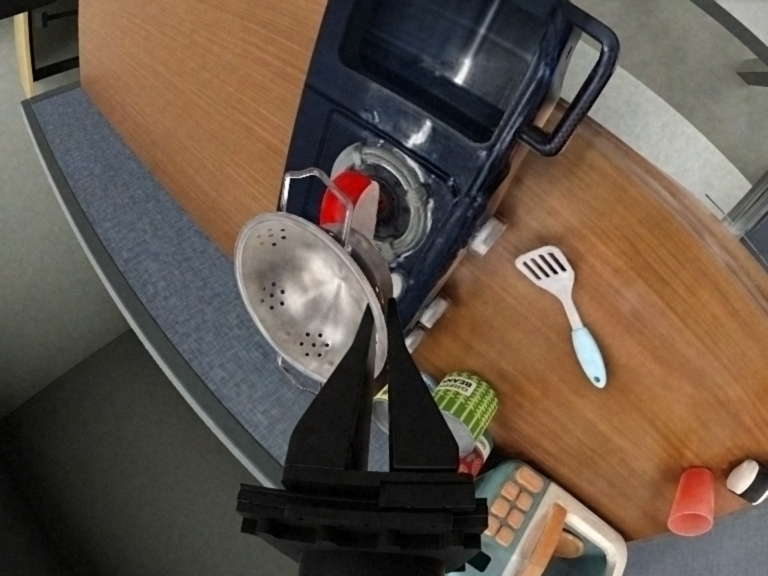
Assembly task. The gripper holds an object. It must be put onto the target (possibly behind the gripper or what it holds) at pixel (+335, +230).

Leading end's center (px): [346, 274]
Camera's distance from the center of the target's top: 23.9 cm
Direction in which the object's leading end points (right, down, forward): [0.53, -0.47, 0.71]
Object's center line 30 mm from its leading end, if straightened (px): [308, 301]
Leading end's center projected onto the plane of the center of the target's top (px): [372, 256]

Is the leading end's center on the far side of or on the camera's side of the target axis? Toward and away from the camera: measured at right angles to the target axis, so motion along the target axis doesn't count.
Camera's side

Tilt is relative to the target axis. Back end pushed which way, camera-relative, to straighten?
Away from the camera.

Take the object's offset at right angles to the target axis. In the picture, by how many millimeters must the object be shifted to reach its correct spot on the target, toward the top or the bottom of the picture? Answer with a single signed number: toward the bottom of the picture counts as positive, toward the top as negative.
-25.2 mm

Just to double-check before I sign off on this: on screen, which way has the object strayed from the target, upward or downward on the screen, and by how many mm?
Downward, 25.2 mm
